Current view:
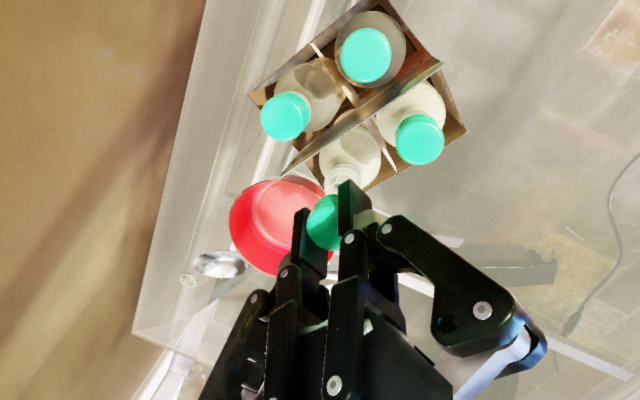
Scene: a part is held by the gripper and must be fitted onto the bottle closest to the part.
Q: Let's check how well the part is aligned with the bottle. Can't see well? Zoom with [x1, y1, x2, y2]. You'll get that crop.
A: [300, 160, 400, 260]
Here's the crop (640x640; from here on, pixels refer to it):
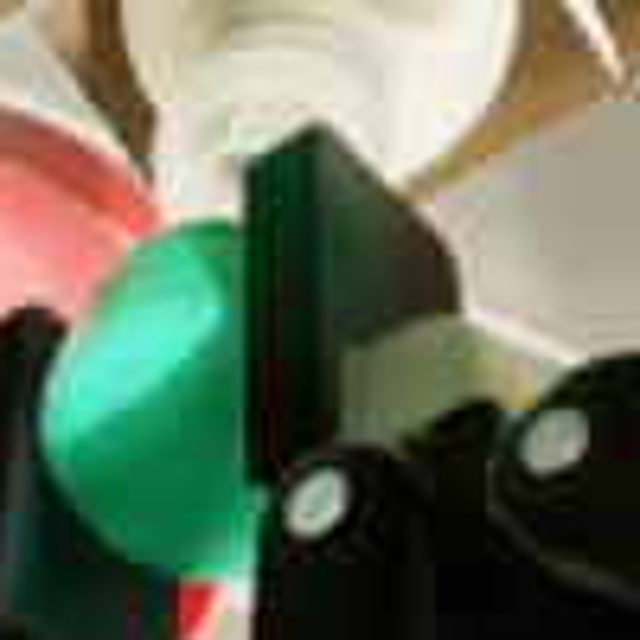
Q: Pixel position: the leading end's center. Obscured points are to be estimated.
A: [232, 350]
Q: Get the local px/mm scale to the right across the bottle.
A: 10.5
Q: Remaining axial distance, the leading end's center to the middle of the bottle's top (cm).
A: 2.5 cm
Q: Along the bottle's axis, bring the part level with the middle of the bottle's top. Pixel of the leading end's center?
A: [262, 232]
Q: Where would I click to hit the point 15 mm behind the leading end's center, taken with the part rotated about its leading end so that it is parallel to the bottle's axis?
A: [210, 437]
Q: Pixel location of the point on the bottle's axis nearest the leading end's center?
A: [228, 351]
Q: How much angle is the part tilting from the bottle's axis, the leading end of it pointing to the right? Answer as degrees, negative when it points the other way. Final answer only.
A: 4
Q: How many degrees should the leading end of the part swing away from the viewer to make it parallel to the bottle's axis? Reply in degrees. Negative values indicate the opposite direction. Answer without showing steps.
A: 1
